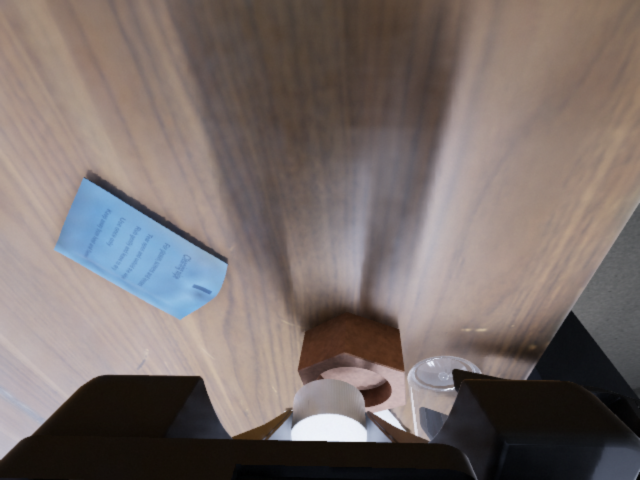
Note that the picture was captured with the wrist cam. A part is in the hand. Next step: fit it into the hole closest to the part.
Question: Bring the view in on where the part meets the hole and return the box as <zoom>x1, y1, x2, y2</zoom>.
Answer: <zoom>220, 250, 450, 480</zoom>
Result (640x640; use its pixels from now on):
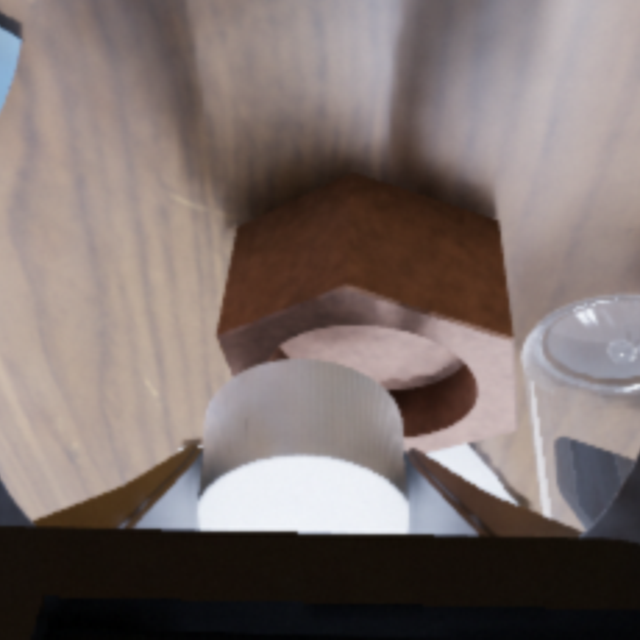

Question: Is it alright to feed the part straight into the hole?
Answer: Not yet. Tilt the part's back end 6° left and 10° farther from the camera, pivoting on its leading end. Move the part 0.012 m right and 0.006 m farther from the camera. Then slide it straight in.
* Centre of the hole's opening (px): (369, 386)
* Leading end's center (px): (303, 426)
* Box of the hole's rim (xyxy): [265, 325, 477, 438]
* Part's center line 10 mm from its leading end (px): (303, 480)
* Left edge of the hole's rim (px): (265, 374)
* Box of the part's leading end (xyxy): [204, 358, 401, 488]
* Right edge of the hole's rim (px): (477, 398)
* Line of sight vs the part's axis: 55°
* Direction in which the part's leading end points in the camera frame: [0.03, -0.43, 0.90]
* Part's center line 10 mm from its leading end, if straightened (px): (297, 485)
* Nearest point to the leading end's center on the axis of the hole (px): (368, 449)
